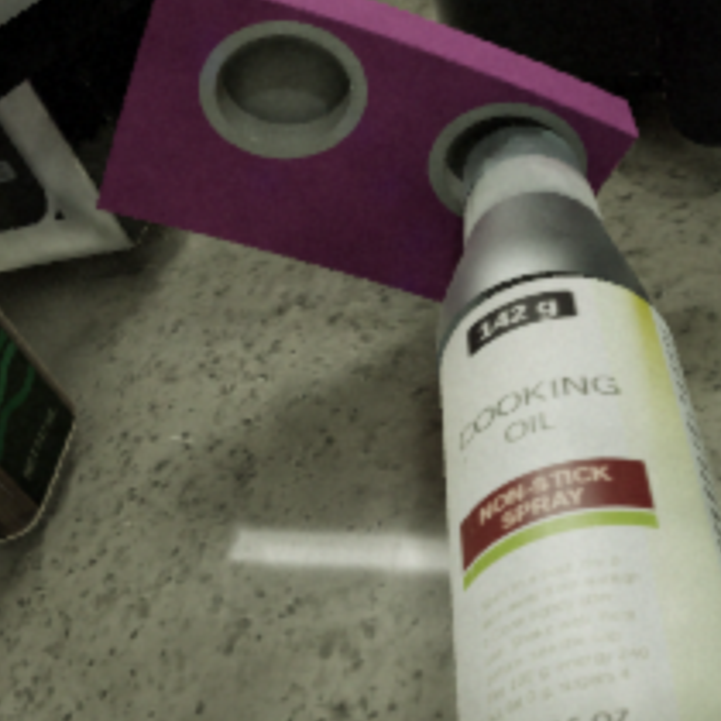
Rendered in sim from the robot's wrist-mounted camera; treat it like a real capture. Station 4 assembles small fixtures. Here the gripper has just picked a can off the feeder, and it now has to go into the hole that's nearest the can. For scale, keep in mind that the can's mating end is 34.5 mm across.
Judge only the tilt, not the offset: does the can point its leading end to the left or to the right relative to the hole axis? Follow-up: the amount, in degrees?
left, 1.2 deg
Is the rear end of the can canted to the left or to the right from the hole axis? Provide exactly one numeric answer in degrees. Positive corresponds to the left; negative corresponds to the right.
-1.2
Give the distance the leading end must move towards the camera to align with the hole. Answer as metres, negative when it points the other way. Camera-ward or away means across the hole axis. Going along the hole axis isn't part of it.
0.0016
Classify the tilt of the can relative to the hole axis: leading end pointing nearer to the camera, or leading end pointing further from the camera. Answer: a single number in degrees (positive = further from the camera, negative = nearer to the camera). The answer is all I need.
3.8
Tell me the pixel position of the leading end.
[521, 173]
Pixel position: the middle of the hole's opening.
[507, 167]
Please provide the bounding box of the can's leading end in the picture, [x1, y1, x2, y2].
[462, 123, 579, 219]
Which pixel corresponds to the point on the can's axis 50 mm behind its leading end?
[539, 269]
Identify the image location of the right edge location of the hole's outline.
[572, 161]
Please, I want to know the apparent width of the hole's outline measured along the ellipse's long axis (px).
129 px
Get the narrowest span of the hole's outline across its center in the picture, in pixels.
101 px
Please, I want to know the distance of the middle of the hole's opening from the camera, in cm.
30.6 cm
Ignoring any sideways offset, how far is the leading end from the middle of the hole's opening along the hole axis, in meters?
0.0012 m
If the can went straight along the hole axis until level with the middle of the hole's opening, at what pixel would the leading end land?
[521, 170]
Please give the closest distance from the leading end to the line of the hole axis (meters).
0.0040 m
